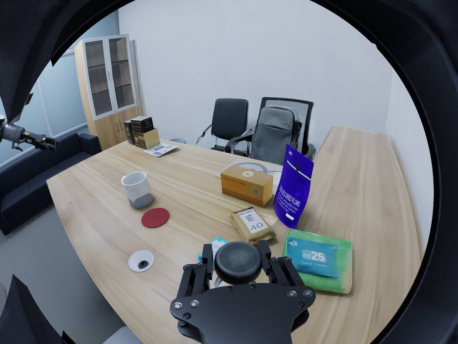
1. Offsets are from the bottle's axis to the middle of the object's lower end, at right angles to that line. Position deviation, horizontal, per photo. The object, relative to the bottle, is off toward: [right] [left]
Right
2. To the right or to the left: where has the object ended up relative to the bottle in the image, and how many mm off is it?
To the right, 5.2 mm
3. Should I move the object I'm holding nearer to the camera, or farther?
I should move it nearer.
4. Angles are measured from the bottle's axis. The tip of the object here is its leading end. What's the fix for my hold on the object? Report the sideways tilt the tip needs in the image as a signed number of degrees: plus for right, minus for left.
4°
